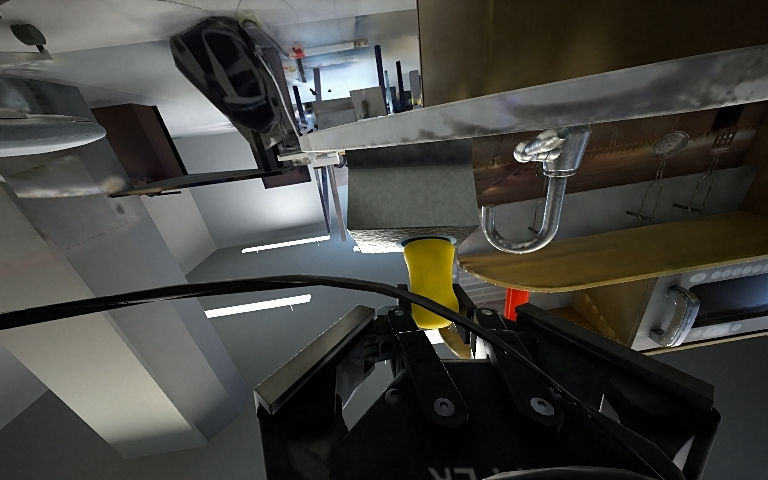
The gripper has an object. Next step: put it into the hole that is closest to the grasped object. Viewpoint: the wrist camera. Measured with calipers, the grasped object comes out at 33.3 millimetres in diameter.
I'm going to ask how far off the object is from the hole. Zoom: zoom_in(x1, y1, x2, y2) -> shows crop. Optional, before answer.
zoom_in(370, 220, 500, 350)
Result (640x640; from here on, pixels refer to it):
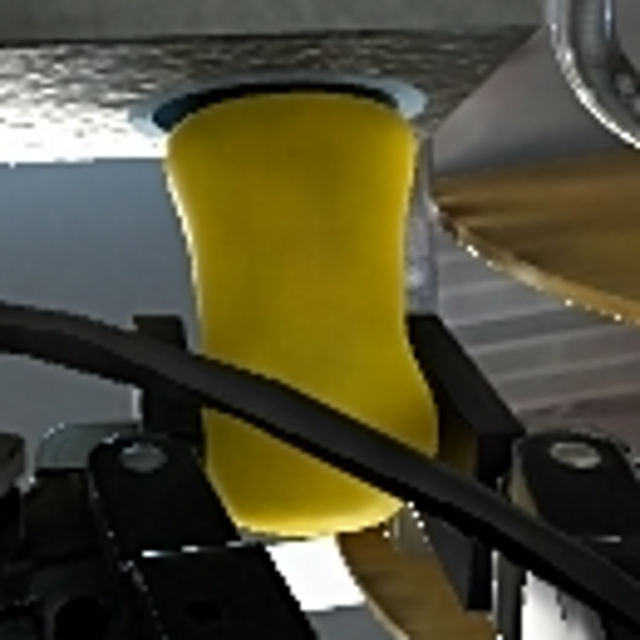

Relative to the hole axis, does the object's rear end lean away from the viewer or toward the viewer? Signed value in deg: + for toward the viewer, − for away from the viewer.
5
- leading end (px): [284, 130]
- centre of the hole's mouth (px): [272, 114]
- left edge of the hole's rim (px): [151, 122]
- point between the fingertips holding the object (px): [281, 367]
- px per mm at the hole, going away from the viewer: 1.8
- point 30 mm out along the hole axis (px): [286, 331]
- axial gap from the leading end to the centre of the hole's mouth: 3.2 mm
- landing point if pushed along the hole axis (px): [283, 107]
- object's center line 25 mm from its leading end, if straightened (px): [297, 315]
